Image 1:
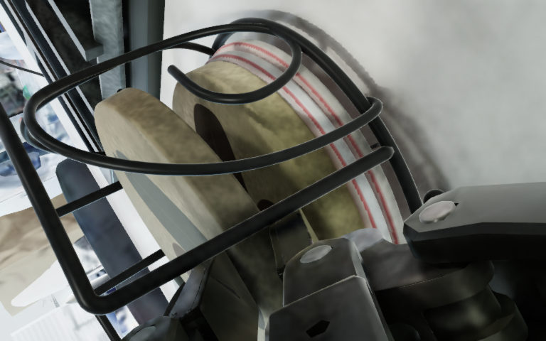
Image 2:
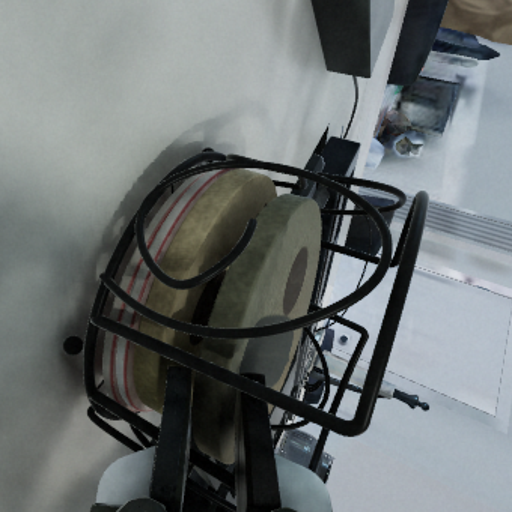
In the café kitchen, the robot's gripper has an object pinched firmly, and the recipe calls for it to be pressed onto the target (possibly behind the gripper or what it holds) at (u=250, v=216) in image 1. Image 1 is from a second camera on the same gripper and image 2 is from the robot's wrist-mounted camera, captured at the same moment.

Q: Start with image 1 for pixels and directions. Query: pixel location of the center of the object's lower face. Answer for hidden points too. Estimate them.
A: [212, 229]
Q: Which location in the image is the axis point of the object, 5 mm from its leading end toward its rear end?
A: [199, 239]
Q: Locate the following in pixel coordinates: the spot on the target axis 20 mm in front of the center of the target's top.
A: [197, 247]
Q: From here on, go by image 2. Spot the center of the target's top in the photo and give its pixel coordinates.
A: [228, 296]
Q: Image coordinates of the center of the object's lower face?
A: [256, 320]
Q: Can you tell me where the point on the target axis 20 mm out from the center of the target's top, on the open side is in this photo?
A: [275, 316]
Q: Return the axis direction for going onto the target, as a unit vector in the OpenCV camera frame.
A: [-0.87, -0.33, 0.36]
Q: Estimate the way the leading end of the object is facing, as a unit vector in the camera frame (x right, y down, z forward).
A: [-0.88, -0.25, 0.41]
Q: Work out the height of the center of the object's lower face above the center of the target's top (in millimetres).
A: 13.8
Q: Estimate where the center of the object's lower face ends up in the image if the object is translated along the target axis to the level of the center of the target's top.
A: [224, 306]
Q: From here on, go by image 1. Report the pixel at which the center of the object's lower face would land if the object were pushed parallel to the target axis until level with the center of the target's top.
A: [249, 208]
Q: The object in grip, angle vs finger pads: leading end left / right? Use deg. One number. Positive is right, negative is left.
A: 63
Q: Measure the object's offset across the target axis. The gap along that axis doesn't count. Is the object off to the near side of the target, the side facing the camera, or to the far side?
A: near
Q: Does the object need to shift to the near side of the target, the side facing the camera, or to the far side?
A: far
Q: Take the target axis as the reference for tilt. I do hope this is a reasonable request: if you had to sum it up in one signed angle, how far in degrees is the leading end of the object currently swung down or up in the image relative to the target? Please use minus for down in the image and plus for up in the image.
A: +5°
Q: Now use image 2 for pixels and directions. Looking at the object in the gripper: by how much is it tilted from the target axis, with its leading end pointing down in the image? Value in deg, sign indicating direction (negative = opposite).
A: 4
